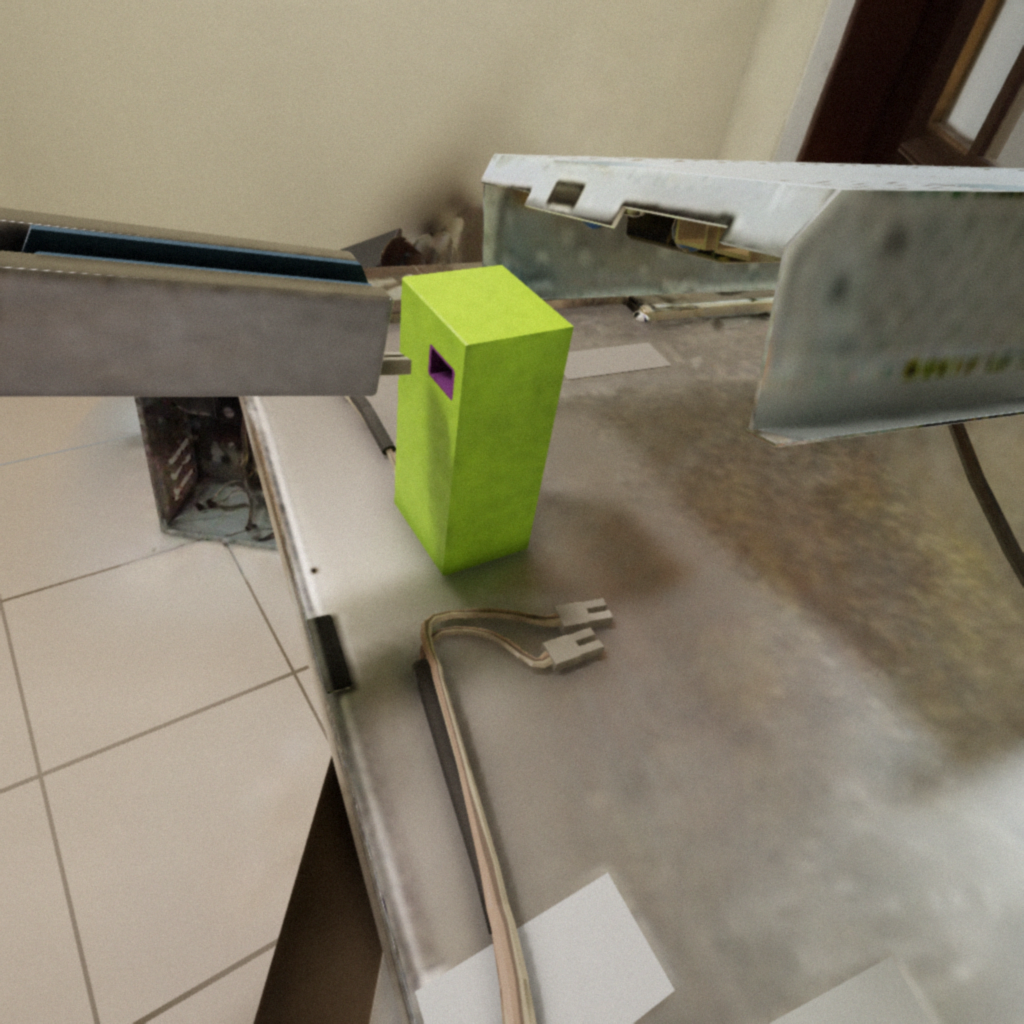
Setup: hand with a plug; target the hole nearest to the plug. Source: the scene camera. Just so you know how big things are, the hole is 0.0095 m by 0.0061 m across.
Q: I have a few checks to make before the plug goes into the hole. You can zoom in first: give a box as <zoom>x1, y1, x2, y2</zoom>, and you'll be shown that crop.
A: <zoom>320, 280, 460, 420</zoom>
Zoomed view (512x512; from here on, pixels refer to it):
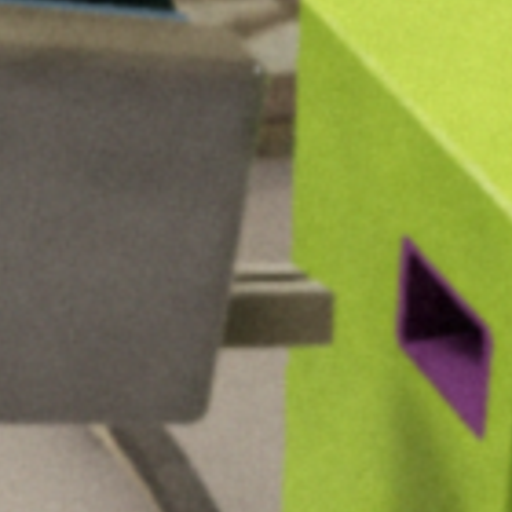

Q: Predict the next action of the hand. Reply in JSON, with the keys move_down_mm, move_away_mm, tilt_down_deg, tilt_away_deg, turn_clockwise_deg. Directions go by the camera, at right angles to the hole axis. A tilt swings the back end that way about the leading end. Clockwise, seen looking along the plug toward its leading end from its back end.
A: {"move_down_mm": 3.1, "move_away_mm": -1.7, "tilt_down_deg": 8, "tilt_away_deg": 0, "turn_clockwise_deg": 16}

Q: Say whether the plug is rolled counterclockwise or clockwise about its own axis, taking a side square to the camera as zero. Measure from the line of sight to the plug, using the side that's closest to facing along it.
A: clockwise

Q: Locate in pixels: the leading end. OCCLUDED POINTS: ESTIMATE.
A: [313, 304]

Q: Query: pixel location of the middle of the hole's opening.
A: [442, 337]

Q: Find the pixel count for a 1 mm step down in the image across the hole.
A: 17.9

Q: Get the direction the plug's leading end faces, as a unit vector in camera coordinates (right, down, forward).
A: [0.87, -0.12, 0.47]

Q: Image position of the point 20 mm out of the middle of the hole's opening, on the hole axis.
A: [107, 400]

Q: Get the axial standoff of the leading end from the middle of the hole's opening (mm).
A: 7 mm

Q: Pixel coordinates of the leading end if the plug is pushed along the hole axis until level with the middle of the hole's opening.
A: [420, 285]

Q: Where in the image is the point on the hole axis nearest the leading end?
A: [335, 357]
